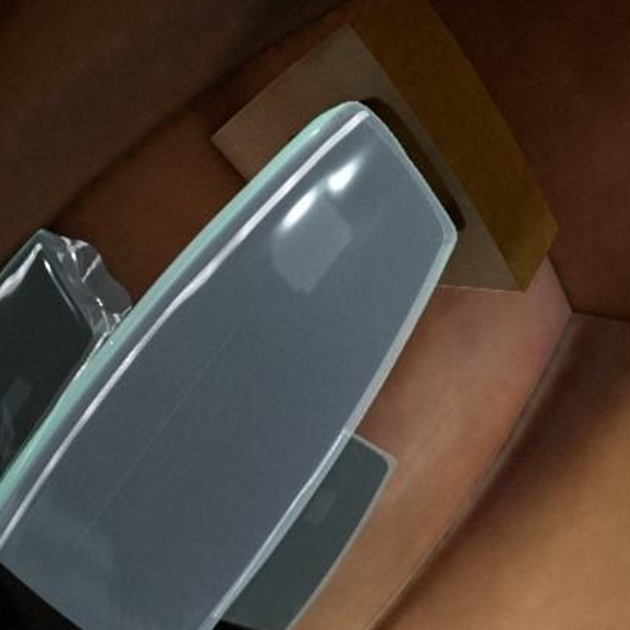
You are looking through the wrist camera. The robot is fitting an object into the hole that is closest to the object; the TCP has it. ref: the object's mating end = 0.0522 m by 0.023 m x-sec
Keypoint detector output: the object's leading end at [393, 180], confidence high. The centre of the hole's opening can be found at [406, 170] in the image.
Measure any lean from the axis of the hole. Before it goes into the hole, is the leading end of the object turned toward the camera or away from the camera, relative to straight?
away
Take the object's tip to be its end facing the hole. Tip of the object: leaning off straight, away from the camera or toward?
Away
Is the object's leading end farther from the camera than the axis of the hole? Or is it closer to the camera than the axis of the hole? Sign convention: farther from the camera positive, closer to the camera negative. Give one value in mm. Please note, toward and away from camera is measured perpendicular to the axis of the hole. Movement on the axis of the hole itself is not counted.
-11.0
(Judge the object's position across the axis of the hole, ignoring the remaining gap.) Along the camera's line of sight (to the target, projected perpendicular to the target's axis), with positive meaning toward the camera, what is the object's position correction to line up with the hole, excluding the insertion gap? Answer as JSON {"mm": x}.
{"mm": -11.0}
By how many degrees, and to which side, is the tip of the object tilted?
3° to the left
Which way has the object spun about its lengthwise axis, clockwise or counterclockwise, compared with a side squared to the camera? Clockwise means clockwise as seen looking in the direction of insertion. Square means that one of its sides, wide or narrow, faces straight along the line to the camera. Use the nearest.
Clockwise
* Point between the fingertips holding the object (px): [65, 597]
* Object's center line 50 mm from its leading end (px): [284, 320]
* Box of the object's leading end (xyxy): [317, 100, 456, 246]
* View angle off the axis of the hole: 54 degrees
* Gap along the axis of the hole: 13.5 mm
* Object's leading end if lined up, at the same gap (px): [382, 197]
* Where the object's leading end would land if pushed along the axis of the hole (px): [418, 152]
